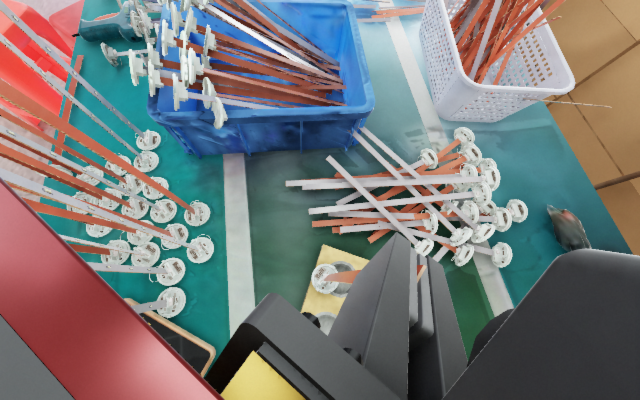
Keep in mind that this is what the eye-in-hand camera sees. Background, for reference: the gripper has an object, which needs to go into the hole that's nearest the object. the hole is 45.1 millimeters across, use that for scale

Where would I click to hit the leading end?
(325, 278)
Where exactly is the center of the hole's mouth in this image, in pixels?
(340, 278)
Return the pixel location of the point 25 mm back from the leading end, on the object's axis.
(326, 278)
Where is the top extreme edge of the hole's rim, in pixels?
(340, 263)
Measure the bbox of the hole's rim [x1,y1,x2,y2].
[326, 263, 355, 294]
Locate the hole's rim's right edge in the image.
(355, 278)
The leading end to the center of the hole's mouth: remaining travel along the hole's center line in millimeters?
Can't tell exactly from nearly end-on: about 0 to 28 mm. A look from the side would help.
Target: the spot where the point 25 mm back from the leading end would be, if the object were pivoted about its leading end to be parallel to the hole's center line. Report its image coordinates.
(327, 278)
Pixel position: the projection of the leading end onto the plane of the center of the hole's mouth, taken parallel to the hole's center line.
(324, 278)
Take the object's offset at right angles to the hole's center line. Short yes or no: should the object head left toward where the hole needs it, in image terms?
No
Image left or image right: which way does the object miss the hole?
Image left
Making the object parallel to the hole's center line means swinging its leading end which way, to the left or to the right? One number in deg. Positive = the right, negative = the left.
-1
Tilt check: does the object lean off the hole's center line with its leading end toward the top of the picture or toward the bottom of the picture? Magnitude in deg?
0 degrees
